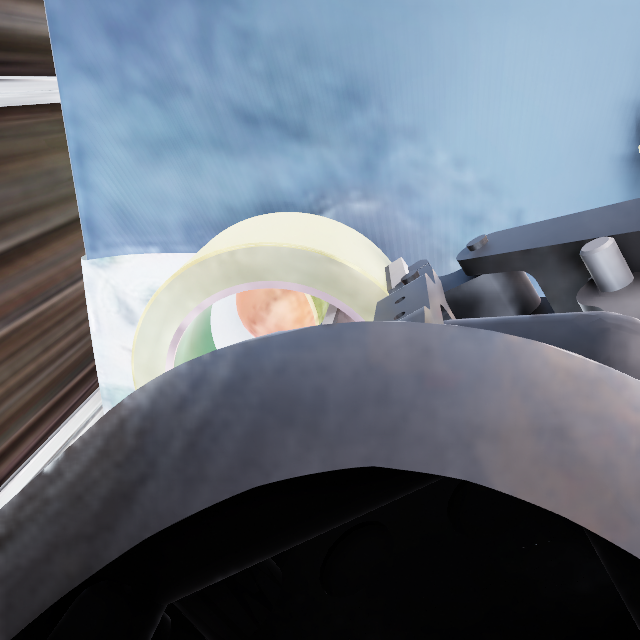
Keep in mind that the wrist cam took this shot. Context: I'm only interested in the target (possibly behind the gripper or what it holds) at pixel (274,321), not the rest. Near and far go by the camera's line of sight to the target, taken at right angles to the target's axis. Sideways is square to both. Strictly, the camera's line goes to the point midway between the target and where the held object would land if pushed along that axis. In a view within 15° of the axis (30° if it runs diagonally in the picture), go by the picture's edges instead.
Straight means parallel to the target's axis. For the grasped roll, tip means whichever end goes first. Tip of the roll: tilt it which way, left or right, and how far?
2.7° to the right
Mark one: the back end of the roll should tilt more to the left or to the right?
left
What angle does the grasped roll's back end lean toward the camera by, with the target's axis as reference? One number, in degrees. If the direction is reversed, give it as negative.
4.2
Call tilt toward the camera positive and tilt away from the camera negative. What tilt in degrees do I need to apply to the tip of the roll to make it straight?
+4.2°
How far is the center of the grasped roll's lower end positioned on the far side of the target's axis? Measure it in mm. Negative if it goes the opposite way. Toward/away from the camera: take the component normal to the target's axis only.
-4
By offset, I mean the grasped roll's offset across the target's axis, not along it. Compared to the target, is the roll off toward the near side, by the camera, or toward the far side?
Toward the near side, 4 mm.
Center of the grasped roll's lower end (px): x=293, y=330
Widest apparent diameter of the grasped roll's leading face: 236 px
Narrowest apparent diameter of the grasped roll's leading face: 211 px
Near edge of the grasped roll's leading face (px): x=342, y=223
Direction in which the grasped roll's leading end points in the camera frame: [0.06, -0.41, 0.91]
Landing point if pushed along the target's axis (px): x=296, y=322
